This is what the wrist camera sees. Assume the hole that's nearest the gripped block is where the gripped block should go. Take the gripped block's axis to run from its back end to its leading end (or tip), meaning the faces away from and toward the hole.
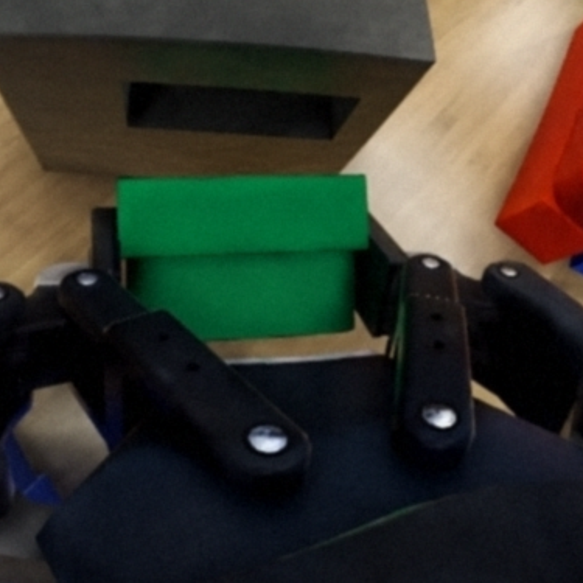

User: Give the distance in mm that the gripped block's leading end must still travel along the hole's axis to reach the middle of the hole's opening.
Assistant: 21.7 mm

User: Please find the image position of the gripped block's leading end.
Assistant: [235, 184]

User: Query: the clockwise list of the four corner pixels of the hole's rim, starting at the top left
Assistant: [121, 81], [362, 98], [331, 140], [127, 127]

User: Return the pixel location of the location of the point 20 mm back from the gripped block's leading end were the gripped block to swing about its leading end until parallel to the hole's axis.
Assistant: [233, 258]

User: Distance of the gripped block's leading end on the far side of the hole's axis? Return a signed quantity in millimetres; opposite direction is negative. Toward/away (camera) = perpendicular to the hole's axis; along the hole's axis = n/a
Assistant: -2.0

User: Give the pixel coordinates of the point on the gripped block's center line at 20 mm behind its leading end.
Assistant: [238, 259]

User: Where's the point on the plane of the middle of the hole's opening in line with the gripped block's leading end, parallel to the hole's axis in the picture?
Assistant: [237, 110]

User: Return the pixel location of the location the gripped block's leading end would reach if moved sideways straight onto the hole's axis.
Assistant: [235, 186]

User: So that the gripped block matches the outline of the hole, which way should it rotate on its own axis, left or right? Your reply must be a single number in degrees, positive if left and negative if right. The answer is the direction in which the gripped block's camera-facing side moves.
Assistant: 3

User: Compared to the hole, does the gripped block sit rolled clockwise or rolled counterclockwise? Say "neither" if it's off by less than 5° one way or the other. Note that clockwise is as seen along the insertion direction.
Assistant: neither

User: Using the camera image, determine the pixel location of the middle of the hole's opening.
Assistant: [237, 113]

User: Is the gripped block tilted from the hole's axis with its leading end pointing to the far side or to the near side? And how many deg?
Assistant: Near side, 10°

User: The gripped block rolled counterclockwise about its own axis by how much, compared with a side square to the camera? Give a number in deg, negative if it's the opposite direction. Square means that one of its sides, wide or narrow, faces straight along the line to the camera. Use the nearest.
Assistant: -10

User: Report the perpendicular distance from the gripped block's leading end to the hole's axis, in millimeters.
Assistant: 2.0 mm
